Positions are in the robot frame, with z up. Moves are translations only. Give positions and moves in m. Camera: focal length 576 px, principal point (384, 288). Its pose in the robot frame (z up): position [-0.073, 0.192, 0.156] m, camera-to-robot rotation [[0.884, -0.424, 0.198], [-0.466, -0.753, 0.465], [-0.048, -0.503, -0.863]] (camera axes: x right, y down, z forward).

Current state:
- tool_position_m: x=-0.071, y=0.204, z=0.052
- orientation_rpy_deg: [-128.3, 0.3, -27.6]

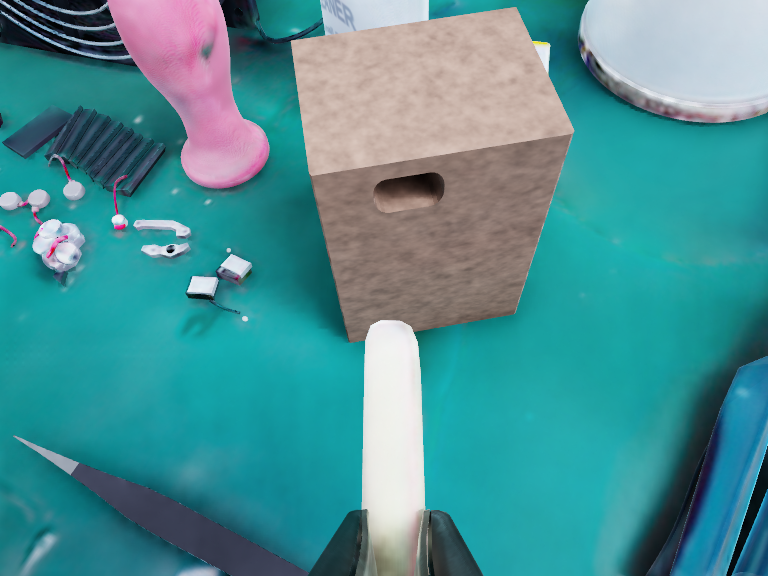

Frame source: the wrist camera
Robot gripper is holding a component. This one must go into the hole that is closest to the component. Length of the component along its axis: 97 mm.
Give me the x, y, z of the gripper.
x=-0.071, y=0.204, z=0.052
